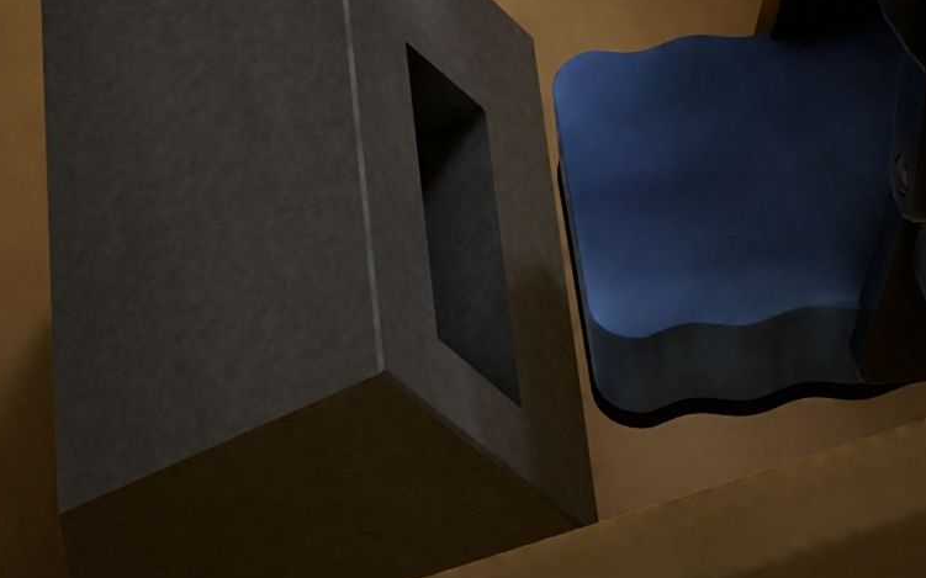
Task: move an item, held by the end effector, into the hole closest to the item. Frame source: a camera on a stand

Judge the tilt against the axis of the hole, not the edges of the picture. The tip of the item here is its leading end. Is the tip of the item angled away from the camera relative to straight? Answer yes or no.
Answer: no

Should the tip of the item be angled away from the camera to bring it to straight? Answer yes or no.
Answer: yes

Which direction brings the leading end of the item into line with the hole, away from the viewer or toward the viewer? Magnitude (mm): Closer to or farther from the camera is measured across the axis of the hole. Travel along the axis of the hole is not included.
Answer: away, 3 mm

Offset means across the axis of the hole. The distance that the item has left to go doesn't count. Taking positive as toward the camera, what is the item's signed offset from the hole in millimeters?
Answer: +3 mm

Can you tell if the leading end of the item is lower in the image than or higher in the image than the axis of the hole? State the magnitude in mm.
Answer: lower, 9 mm

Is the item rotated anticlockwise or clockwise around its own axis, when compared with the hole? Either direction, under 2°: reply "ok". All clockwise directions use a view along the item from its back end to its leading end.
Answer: ok

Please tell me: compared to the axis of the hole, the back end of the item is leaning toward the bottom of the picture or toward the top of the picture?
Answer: down

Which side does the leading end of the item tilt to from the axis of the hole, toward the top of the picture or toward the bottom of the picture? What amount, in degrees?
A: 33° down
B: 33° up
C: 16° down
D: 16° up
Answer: D
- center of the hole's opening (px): (462, 220)
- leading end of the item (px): (570, 242)
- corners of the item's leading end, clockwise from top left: (544, 70), (587, 330), (595, 419), (554, 162)
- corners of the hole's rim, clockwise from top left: (404, 37), (485, 110), (522, 409), (437, 341)
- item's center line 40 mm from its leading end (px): (850, 203)
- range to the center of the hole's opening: 52.9 cm
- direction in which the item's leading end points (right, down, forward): [-0.99, 0.14, -0.02]
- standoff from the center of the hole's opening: 15 mm
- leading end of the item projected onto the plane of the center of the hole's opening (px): (481, 281)
